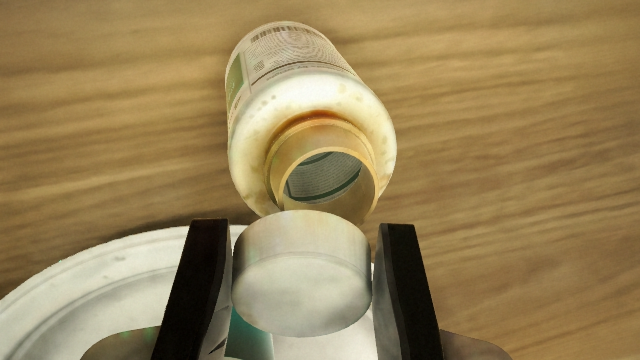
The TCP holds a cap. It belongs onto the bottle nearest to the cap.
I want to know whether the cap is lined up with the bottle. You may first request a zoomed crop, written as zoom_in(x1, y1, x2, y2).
zoom_in(180, 100, 440, 360)
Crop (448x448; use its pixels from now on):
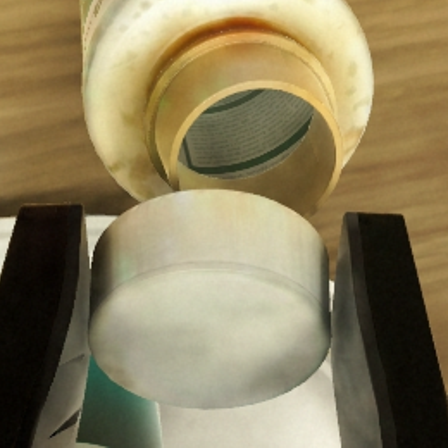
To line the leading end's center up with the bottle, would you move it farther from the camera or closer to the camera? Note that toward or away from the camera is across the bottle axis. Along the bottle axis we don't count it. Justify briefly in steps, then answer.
Leading end at (210, 266), bottle at (257, 163)
Gap along the axis ≈ 10.1 mm
Pushed straight on, it lands at (200, 224)
Its miss has a component of 41.2 px farther from the camera
Scale that way ≈ 6.92 px/mm
Offset = 41.2 / 6.92 = 6.0 mm
Final answer: closer
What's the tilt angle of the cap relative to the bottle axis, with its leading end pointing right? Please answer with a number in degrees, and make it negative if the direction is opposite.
12
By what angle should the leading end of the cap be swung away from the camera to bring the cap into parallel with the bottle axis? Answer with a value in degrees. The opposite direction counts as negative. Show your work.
Leading end at (210, 266)
10 mm back along its center line: (210, 336)
If it were straight, that would be at (222, 316)
The difference has a component of 18.8 px farther from the camera
At about 7.43 px/mm, that's 18.8 / 7.43 = 2.5 mm
Its back end leans asin(2.5 / 10) = 14° that way, so its leading end points closer to the camera
Final answer: 14
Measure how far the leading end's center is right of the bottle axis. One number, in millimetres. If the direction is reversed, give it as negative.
-9.1
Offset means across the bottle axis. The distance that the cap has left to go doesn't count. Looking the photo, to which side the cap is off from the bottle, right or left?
Left
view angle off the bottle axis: 28°
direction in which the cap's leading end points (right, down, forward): [-0.02, -0.68, 0.74]
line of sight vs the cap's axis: 50°
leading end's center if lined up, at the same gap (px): (272, 202)
